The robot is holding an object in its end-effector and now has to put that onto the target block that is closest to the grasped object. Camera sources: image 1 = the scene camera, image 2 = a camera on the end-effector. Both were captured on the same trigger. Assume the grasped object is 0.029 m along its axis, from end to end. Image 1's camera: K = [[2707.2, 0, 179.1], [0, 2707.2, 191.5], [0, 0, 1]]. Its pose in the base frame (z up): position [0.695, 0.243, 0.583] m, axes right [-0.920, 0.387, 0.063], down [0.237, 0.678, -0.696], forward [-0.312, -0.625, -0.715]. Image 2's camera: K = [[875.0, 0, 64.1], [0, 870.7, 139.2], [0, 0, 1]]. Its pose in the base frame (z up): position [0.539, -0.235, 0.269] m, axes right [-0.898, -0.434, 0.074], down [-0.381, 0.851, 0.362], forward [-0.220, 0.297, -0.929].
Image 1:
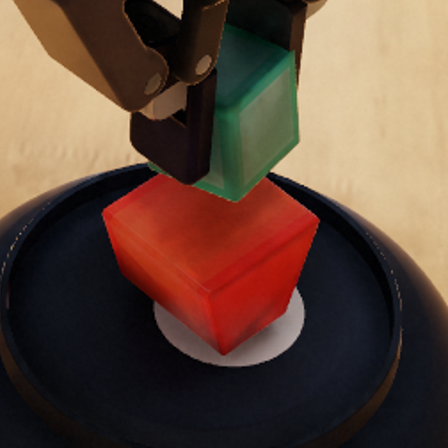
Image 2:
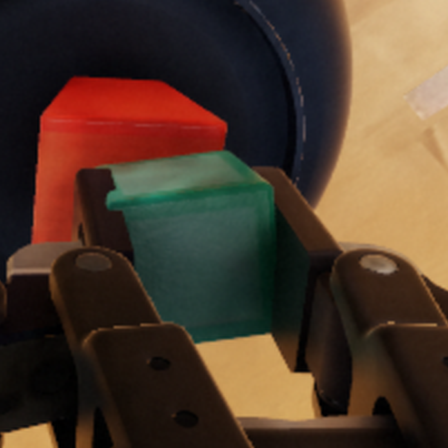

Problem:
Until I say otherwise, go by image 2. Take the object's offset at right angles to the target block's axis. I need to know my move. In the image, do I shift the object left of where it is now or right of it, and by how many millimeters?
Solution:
Left of it, 6.2 mm

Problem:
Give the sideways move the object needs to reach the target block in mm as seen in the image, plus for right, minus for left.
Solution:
-6.2 mm

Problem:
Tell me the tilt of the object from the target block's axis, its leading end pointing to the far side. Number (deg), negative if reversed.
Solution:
10

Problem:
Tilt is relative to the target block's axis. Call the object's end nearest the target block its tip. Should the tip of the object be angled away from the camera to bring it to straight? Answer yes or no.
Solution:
no

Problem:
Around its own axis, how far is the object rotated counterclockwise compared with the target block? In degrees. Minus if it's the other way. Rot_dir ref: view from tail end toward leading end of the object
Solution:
10

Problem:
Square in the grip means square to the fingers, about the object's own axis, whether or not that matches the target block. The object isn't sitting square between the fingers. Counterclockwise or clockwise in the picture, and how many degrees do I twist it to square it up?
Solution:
Clockwise, 8°

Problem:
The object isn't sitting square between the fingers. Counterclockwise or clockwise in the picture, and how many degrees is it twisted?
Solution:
Counterclockwise, 8°
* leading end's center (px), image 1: [224, 156]
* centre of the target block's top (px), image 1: [211, 213]
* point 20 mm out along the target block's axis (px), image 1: [217, 156]
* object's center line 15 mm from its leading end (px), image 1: [220, 107]
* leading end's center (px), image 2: [166, 222]
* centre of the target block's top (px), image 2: [127, 201]
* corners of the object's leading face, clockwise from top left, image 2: [89, 165], [230, 148], [240, 276], [103, 294]
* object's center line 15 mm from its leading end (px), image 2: [180, 244]
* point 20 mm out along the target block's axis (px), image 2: [141, 245]
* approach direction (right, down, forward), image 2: [-0.07, -0.36, 0.93]
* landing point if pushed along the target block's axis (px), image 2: [154, 192]
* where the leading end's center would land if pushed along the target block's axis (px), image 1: [220, 196]

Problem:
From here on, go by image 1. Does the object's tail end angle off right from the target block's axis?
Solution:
no

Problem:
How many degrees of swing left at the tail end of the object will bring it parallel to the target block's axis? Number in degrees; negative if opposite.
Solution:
-9
